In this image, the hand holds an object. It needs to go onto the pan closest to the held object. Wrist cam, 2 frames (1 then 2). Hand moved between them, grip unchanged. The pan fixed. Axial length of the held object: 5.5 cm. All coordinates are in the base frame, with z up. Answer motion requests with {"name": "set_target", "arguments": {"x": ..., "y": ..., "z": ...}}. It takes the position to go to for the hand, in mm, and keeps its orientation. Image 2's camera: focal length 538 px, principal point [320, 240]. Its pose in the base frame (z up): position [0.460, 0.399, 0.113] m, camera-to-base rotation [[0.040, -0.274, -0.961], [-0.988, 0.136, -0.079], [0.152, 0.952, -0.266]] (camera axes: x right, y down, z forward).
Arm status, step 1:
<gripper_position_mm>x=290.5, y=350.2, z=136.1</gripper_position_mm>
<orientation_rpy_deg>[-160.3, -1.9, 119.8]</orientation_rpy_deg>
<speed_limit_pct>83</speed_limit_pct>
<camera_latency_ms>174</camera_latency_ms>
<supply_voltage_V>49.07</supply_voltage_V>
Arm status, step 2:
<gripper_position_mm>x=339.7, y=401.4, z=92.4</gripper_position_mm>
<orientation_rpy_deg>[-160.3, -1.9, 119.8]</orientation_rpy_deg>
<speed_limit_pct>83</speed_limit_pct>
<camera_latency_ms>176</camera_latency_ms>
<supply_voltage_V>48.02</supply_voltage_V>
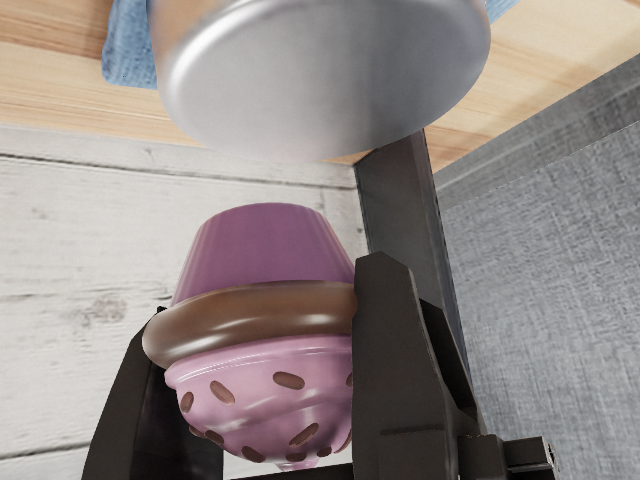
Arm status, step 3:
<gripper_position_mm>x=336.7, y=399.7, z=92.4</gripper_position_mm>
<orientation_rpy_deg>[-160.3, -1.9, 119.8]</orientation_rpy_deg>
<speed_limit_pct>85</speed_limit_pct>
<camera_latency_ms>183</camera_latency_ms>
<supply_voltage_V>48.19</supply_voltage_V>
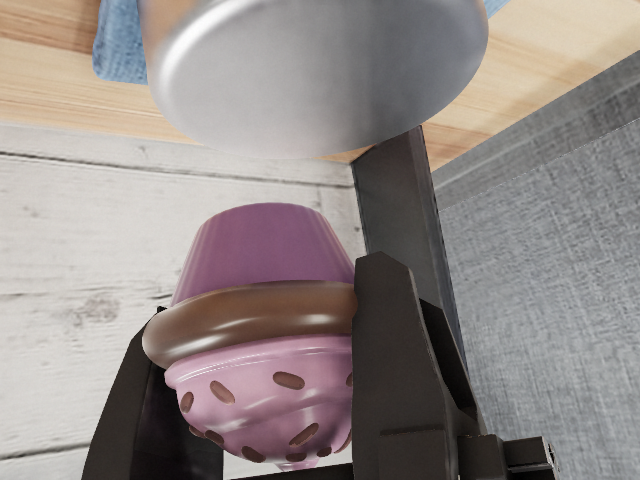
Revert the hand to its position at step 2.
{"name": "set_target", "arguments": {"x": 339.7, "y": 401.4, "z": 92.4}}

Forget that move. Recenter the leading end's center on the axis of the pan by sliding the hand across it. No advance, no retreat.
{"name": "set_target", "arguments": {"x": 327.4, "y": 379.0, "z": 92.4}}
